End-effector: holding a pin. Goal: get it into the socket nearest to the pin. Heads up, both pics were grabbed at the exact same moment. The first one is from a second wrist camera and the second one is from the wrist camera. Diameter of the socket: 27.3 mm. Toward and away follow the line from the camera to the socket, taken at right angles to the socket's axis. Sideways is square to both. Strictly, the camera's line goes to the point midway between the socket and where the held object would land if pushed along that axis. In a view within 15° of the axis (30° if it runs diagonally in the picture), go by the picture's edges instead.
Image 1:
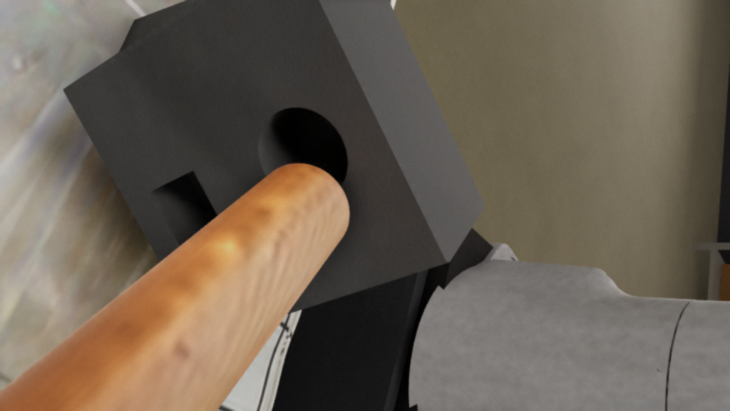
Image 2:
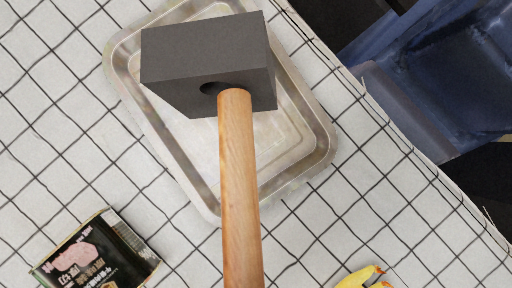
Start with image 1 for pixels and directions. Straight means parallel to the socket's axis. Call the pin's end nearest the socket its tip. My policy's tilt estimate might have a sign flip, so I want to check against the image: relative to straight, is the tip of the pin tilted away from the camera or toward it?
The tip is tilted away from the camera.
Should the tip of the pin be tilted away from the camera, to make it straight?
No
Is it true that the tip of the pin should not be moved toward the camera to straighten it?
No
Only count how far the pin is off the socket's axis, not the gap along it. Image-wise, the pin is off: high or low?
Low
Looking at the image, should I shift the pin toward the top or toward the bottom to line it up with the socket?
Shift it toward the top of the image.
